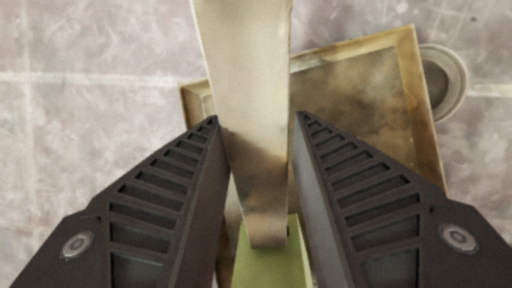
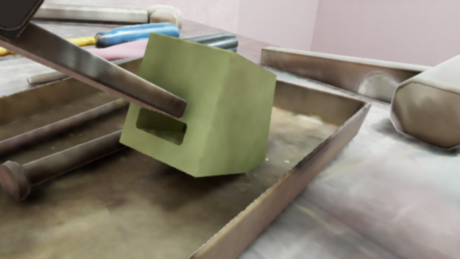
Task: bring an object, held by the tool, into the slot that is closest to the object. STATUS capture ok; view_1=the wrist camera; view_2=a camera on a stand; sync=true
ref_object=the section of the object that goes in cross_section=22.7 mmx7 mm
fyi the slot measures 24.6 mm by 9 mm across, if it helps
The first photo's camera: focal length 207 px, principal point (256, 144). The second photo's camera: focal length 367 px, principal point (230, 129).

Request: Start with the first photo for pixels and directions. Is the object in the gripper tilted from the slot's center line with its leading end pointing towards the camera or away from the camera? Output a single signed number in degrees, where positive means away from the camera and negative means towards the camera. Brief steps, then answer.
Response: Leading end at (268, 242)
50 mm back along its center line: (262, 189)
If it were straight, that would be at (245, 179)
The difference has a component of 12.9 px towards the camera
At about 1.25 px/mm, that's 12.9 / 1.25 = 10.3 mm
Its tail end leans asin(10.3 / 50) = 12° that way, so its leading end points away from the camera
So: 12
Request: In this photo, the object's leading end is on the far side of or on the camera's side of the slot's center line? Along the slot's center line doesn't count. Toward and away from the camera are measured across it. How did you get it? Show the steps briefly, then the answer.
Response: The first photo: leading end at (268, 242), slot at (270, 232)
The second photo: leading end at (165, 105), slot at (160, 125)
Let g be the gap along the axis, d the offset away from the first photo's camera, and s the offset to the right in the first photo
s ≈ -3.3 mm
In the first photo it looks -5.0 mm out along the axis: 0.65 g + 0.76 d + 0.01 s = -5.0
In the second photo it looks -8.1 mm across the axis (down is positive): 1.0 d + 0.1 s = -8.1
Solving: g = 1.4 mm, d = -7.8 mm
So: Camera's side
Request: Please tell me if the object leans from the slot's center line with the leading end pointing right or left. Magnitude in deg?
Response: Left, 7 deg
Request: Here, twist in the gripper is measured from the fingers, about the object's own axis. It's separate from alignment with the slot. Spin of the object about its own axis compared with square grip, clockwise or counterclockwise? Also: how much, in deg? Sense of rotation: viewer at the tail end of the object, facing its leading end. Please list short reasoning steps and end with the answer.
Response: Across its leading end, its midline runs from (250, 244) to (286, 241)
Square in the fingers, that would run from (250, 243) to (286, 242)
So it's rolled about 1° counterclockwise
So: Counterclockwise, 1 deg
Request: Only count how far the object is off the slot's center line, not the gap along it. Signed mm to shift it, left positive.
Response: -3.3 mm
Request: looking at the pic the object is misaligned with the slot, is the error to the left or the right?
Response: to the left
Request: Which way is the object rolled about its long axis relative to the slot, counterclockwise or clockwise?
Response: Counterclockwise
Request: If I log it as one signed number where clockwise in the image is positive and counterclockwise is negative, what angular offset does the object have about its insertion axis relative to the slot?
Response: -3°
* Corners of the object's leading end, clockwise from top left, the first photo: (250, 238), (285, 236), (286, 247), (250, 249)
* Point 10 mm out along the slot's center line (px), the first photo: (266, 222)
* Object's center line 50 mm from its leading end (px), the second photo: (41, 47)
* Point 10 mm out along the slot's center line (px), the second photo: (143, 123)
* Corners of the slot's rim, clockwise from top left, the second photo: (140, 106), (187, 124), (181, 146), (134, 127)
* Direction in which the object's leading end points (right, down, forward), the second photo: [0.56, 0.27, 0.78]
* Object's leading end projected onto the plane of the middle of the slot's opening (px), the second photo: (167, 105)
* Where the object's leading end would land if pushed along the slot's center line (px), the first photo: (268, 244)
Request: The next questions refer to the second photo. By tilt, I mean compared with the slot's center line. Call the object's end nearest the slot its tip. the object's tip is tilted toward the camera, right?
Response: yes
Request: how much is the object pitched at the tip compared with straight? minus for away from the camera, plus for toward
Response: +9°
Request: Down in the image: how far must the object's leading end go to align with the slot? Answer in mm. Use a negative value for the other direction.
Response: 8.2
